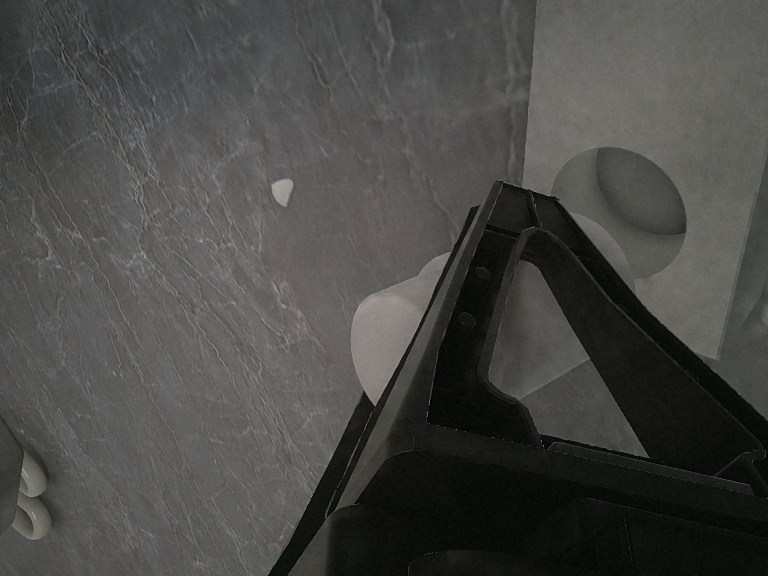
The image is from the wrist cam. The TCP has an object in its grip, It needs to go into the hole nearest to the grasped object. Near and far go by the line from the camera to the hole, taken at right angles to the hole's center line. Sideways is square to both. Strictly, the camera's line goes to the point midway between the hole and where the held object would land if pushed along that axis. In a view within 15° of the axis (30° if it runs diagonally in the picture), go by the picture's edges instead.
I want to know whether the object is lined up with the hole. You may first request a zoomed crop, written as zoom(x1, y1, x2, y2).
zoom(428, 30, 768, 370)
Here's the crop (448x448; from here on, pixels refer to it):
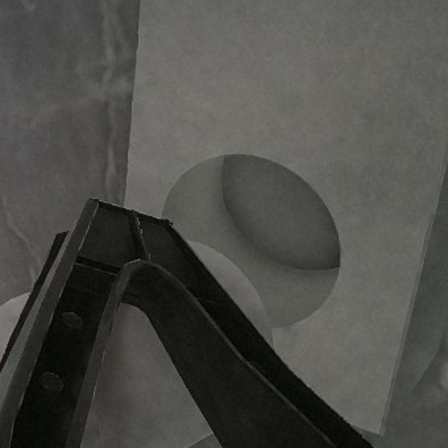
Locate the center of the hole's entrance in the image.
(246, 244)
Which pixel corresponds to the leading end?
(196, 329)
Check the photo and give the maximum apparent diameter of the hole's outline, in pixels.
190 px
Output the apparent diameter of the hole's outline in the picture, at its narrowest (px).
162 px
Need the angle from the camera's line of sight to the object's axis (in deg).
40°
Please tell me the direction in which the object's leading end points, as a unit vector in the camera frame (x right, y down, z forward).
[0.73, -0.29, 0.62]
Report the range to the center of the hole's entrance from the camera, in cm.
20.9 cm
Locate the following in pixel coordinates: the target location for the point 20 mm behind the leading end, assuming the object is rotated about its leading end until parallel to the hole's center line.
(135, 390)
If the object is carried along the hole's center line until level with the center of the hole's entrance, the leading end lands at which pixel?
(263, 261)
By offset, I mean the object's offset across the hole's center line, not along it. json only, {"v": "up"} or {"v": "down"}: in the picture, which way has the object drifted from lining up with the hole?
{"v": "down"}
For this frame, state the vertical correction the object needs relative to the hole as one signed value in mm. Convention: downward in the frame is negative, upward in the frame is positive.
+4.1 mm
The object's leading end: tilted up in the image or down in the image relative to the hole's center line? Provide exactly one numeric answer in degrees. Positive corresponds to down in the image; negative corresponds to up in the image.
12
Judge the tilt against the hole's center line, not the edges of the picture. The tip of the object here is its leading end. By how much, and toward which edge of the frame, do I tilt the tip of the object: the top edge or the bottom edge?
12° toward the top edge
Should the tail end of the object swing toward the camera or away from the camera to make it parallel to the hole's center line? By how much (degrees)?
Toward, 1°
